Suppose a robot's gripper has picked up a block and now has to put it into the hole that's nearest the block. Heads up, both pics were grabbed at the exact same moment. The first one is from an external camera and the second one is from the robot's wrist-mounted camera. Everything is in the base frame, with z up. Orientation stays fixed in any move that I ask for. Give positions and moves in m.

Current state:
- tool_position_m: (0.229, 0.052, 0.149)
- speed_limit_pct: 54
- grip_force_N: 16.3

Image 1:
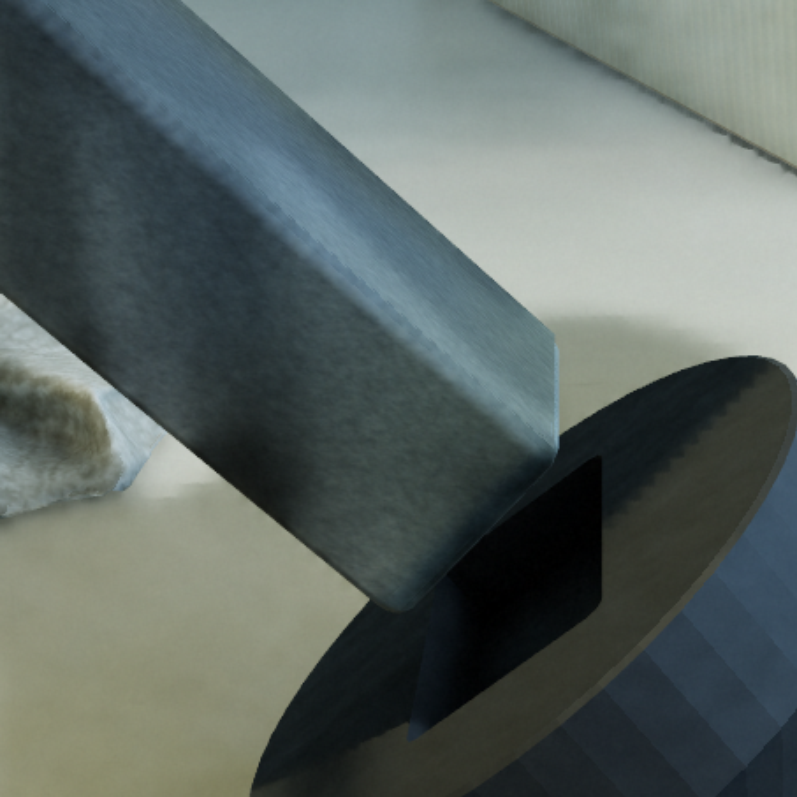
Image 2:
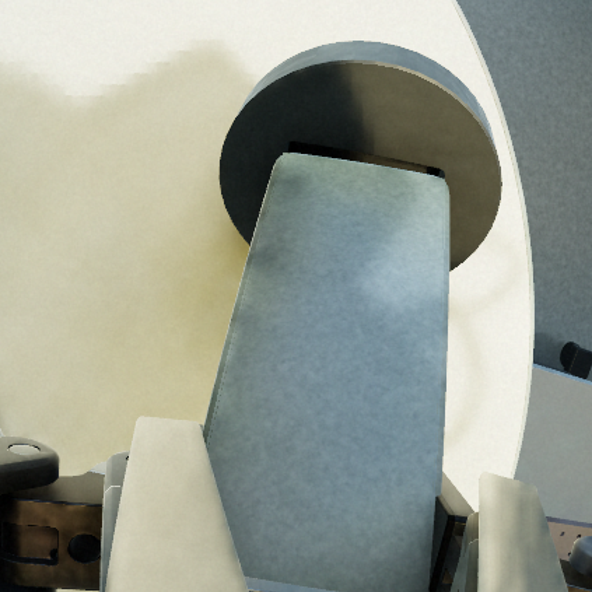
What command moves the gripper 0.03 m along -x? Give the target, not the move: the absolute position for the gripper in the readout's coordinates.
(0.199, 0.052, 0.149)
